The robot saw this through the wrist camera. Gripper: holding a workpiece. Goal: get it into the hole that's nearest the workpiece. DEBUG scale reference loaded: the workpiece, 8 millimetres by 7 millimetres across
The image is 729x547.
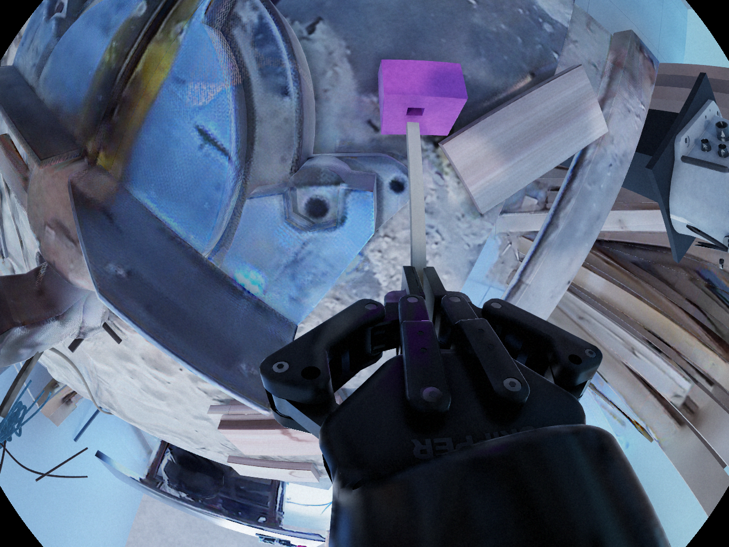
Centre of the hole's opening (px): [415, 111]
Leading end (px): [412, 125]
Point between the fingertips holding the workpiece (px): [417, 281]
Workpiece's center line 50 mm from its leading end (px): [416, 191]
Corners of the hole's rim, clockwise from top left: [407, 107], [424, 108], [422, 115], [406, 115]
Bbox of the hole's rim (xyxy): [406, 107, 424, 115]
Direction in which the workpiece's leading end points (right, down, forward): [0.01, -0.99, 0.11]
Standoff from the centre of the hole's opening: 7.0 mm
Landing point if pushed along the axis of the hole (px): [411, 116]
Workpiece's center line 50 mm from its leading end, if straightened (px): [418, 194]
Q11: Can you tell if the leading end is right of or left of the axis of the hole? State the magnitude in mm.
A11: Left, 2.9 mm
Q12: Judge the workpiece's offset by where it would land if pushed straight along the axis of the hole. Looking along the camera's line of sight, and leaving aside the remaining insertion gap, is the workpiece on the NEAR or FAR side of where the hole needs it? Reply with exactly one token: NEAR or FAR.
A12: FAR
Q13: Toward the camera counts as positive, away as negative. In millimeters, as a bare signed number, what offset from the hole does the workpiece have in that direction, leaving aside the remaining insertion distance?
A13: -6.3
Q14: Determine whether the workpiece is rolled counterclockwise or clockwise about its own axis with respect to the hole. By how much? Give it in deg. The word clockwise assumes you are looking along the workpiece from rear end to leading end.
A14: Can't tell exactly from this view: probably between 36° clockwise and 3° counterclockwise. A closer look or another angle would help.
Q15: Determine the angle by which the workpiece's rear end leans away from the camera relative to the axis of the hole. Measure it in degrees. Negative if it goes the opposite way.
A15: -7
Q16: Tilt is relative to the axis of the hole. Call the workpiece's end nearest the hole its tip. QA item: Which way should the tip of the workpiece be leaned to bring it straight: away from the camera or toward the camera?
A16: The tip should be leaned 7° toward the camera.
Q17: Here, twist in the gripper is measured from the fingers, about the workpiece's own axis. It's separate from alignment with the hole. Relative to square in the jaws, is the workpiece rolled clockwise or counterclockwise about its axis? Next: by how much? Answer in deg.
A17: Can't tell exactly from this view: somewhere between 23° clockwise and 16° counterclockwise. I'd look again from closer, or from another side.
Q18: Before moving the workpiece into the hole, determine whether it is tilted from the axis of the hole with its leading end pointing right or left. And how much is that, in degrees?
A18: Right, 1°
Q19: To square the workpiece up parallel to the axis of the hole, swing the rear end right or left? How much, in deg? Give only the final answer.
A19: Right, 1°
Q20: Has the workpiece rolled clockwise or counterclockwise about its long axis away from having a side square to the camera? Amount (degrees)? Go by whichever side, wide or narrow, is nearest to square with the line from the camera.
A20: Hard to tell from this view: probably between 36° clockwise and 3° counterclockwise. I'd look again from closer, or from another side.
